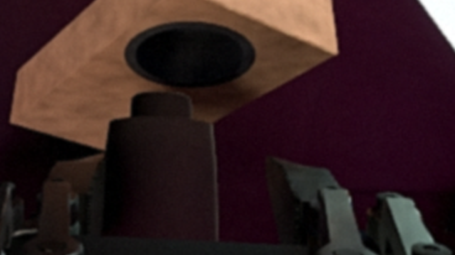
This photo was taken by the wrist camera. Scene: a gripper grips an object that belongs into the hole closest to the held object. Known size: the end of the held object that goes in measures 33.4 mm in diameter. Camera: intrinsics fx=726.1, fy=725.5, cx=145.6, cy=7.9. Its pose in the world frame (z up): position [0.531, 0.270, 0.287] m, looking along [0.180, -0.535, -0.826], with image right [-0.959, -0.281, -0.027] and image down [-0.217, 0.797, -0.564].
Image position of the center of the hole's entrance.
(189, 57)
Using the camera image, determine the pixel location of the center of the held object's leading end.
(161, 95)
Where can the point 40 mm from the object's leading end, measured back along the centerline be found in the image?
(158, 228)
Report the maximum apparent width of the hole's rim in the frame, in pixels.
109 px
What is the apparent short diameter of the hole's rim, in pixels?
55 px
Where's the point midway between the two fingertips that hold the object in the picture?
(188, 163)
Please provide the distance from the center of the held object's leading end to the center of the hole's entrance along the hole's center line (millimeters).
10.9 mm
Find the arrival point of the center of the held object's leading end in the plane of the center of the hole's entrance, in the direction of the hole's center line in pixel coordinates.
(162, 65)
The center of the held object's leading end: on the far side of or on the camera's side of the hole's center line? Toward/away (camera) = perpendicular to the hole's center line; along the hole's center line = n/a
far side
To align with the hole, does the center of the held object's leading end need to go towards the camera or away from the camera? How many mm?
towards, 5.7 mm
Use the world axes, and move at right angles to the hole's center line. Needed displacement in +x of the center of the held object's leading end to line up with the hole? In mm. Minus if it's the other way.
-8.4
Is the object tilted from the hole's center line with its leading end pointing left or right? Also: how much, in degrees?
0°
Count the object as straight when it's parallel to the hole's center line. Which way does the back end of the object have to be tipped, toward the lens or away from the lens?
Toward the lens
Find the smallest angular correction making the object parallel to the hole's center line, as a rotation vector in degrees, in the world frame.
[17, 4, 0]
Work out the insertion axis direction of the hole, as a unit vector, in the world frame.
[0.25, -0.97, 0.00]
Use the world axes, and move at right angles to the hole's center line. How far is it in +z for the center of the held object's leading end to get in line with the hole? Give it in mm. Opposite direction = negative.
5.7
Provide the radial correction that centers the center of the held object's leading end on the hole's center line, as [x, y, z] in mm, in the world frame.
[-8.4, -2.1, 5.7]
